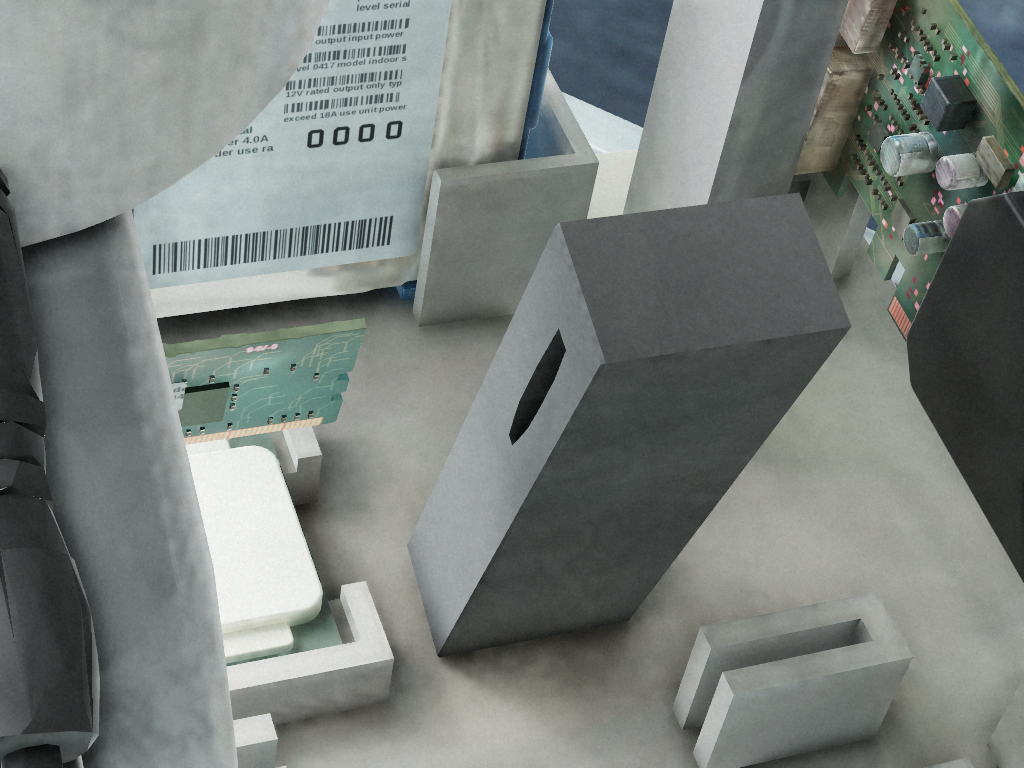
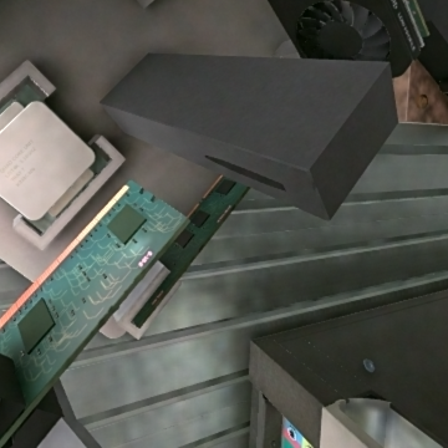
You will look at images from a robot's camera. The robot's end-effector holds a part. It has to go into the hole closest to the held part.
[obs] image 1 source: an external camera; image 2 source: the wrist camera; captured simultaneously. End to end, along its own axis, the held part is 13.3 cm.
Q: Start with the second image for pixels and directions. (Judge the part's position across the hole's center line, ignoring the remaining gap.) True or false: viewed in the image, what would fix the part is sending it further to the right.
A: True
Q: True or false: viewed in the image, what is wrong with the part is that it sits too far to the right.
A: False
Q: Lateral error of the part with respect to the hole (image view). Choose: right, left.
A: Left
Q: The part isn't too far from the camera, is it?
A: No, it isn't.
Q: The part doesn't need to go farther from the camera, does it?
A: Yes, it does.
